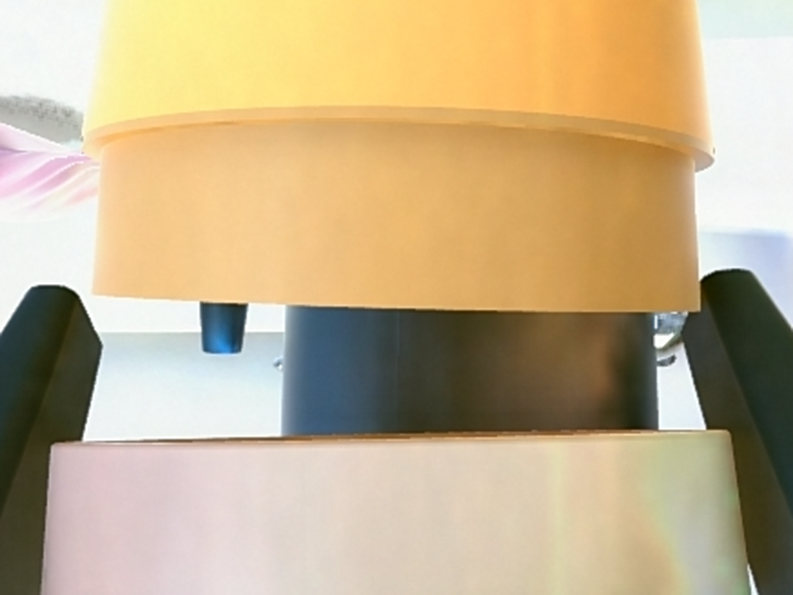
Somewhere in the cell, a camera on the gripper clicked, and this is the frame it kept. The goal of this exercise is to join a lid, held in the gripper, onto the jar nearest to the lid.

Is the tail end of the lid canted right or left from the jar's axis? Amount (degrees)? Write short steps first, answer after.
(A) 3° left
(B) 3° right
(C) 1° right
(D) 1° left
Leading end at (387, 435)
10 mm back along its center line: (390, 533)
If it were straight, that would be at (385, 531)
The difference has a component of 4.5 px right
At about 9.19 px/mm, that's 4.5 / 9.19 = 0.5 mm
Its tail end leans asin(0.5 / 10) = 3° that way, so its leading end points left
=> B

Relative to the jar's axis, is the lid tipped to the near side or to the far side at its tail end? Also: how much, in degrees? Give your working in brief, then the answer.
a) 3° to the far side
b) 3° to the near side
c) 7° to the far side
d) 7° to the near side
Leading end at (387, 435)
10 mm back along its center line: (390, 533)
If it were straight, that would be at (385, 531)
The difference has a component of 2.8 px to the near side
At about 2.18 px/mm, that's 2.8 / 2.18 = 1.3 mm
Its tail end leans asin(1.3 / 10) = 7° that way, so its leading end points to the far side
=> d

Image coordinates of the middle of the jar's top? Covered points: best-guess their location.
(390, 300)

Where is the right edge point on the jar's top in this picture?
(691, 308)

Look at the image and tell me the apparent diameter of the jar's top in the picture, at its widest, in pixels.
610 px

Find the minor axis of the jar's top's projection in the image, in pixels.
13 px

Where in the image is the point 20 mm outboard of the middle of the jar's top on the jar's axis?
(388, 490)

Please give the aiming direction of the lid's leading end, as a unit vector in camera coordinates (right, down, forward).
[-0.02, -0.95, 0.33]

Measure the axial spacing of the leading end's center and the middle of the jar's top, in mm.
14.8 mm

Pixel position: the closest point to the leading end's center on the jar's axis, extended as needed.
(388, 439)

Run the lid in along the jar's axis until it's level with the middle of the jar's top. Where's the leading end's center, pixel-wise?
(389, 300)
